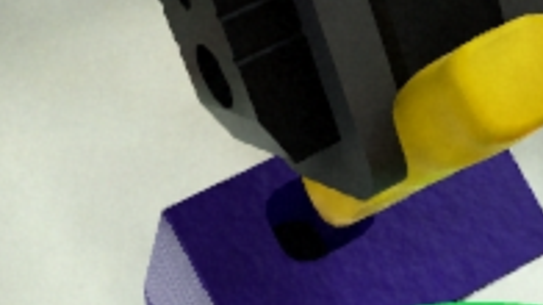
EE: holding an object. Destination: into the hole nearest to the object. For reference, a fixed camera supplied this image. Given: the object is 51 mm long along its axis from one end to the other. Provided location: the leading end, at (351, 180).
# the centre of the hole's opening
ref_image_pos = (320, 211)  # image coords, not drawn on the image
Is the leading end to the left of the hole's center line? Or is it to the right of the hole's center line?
Right
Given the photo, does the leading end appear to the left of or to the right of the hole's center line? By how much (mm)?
1 mm right
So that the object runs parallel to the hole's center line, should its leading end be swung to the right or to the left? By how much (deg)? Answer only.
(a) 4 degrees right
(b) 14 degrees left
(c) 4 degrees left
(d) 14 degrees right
a
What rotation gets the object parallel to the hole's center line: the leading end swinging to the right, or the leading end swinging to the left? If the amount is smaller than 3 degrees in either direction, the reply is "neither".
Right
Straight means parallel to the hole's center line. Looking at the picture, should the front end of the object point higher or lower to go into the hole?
lower
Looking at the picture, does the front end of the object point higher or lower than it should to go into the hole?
higher
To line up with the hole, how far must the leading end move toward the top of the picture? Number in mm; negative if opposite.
-1
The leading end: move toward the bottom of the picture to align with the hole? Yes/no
Yes
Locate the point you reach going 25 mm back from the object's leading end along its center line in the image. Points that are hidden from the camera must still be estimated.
(418, 136)
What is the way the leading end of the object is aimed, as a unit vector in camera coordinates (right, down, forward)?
[-0.32, 0.11, 0.94]
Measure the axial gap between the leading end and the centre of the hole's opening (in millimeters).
13
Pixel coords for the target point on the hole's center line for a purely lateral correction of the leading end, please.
(340, 185)
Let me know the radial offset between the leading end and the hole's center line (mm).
2
